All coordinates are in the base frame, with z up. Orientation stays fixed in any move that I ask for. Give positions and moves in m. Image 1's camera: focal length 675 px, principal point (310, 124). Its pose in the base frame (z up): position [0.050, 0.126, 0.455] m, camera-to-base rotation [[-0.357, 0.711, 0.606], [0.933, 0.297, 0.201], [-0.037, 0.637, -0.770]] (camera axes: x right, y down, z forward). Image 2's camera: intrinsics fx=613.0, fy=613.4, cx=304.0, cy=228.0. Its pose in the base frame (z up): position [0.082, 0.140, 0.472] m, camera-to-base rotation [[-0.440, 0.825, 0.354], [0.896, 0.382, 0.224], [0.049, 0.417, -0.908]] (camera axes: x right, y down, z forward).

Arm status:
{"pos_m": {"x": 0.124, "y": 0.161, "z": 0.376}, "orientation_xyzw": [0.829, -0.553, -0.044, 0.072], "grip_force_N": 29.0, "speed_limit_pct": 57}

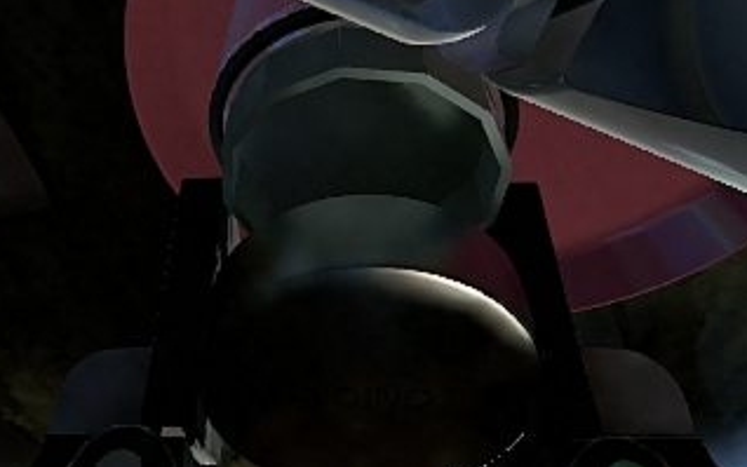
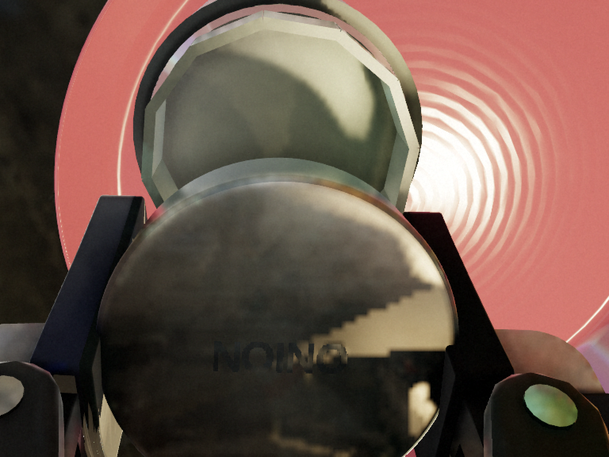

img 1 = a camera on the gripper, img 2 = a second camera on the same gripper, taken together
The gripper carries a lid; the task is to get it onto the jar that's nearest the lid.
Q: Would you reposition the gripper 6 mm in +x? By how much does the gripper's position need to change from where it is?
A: {"x": 0.006, "y": 0.000, "z": 0.000}
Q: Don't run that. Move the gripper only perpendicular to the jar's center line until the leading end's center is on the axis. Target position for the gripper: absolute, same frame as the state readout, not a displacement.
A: {"x": 0.106, "y": 0.153, "z": 0.376}
